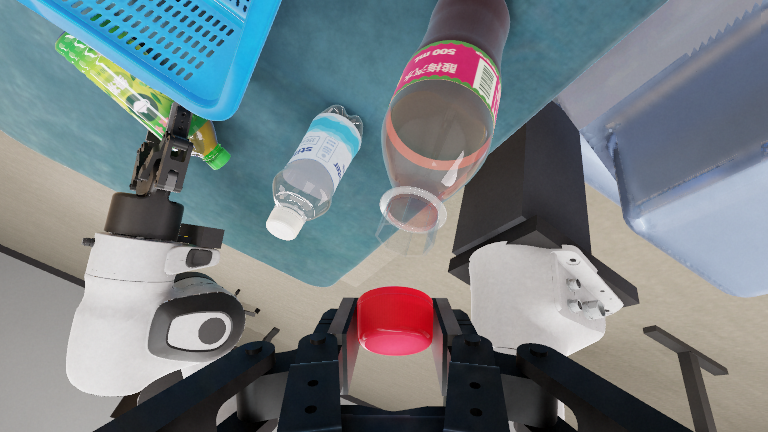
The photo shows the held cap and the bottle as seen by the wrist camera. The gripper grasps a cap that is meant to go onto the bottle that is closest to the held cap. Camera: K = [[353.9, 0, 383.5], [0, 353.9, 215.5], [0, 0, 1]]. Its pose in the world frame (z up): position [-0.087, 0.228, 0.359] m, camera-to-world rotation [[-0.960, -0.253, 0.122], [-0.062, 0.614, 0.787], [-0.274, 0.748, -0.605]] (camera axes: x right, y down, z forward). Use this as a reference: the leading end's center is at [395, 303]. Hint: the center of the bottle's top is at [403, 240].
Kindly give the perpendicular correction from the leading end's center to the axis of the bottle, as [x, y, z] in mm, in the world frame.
[3.4, -12.7, 0.0]
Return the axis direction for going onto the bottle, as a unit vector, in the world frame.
[0.00, 0.00, -1.00]
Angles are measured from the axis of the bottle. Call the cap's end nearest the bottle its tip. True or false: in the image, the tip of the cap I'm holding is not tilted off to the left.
False
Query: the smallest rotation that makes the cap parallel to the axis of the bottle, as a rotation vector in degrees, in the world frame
[-1, 15, 0]
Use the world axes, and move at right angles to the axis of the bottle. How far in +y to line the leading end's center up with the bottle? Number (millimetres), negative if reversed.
-13
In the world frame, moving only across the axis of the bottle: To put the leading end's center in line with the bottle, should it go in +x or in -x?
+x
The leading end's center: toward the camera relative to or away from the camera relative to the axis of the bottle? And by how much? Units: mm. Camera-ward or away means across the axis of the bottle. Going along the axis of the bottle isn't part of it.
Away, 13 mm
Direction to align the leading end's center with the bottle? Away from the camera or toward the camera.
Toward
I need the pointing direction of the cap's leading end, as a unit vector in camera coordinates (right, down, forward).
[0.02, -0.78, 0.63]
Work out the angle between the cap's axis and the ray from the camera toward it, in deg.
65 deg
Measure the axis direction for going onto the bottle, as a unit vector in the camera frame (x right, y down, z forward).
[0.27, -0.75, 0.61]
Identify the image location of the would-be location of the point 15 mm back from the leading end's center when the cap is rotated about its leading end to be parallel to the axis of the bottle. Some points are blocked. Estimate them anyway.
[385, 337]
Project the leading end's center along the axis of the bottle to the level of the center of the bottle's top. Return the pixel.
[407, 257]
